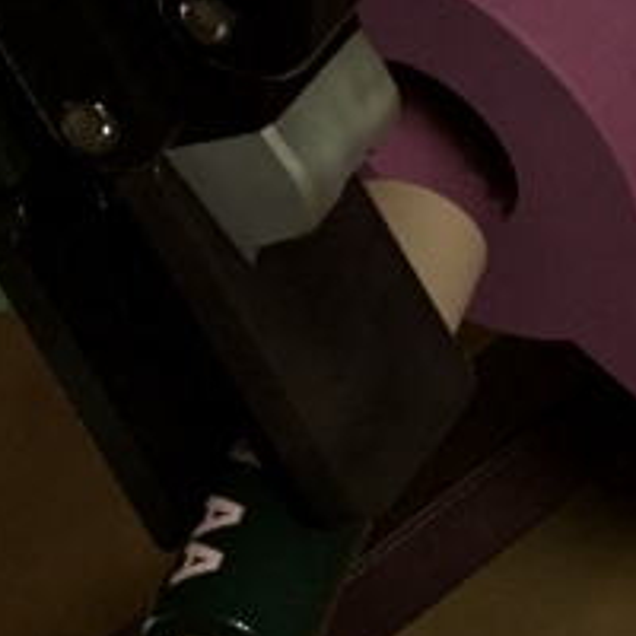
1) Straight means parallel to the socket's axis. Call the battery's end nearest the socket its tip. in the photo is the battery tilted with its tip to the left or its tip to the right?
left
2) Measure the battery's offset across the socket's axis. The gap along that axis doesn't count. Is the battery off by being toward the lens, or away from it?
Away from the lens, 0.9 mm.
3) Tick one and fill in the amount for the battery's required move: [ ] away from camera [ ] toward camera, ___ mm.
Toward camera, 0.9 mm
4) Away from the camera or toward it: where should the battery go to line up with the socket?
Toward it
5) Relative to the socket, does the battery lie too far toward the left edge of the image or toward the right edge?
It lies too far toward the right edge.
